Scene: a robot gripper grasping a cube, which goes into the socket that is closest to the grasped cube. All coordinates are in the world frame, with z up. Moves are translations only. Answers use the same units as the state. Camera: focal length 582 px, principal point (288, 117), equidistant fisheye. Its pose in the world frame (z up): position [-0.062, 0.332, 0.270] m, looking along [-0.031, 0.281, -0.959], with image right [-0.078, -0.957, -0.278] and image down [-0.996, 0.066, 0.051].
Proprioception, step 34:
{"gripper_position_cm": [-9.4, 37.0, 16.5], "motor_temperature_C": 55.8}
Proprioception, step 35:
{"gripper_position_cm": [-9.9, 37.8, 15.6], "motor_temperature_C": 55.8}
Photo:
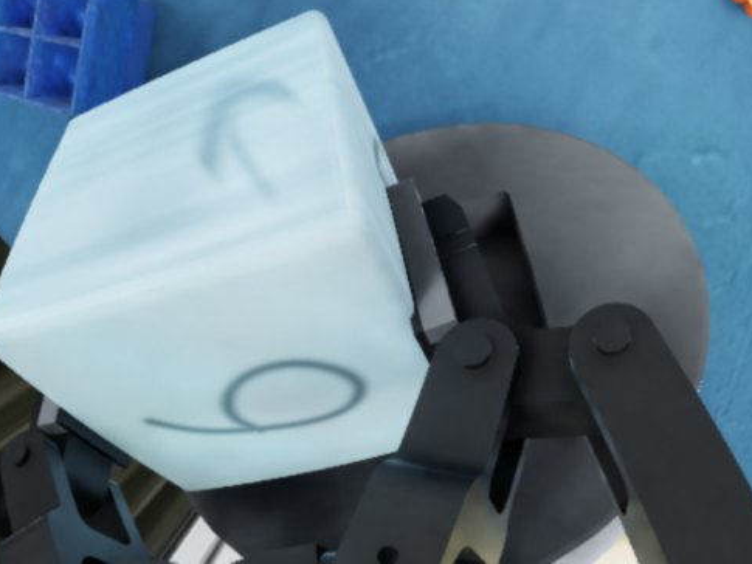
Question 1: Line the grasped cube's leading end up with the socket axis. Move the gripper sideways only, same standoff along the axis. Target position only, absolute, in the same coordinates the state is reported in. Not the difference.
[-8.4, 35.7, 14.0]
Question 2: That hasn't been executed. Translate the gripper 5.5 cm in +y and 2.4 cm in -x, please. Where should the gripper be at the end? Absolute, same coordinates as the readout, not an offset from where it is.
[-12.3, 43.3, 15.6]
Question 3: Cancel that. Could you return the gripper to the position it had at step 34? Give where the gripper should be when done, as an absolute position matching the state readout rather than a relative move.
[-9.4, 37.0, 16.5]
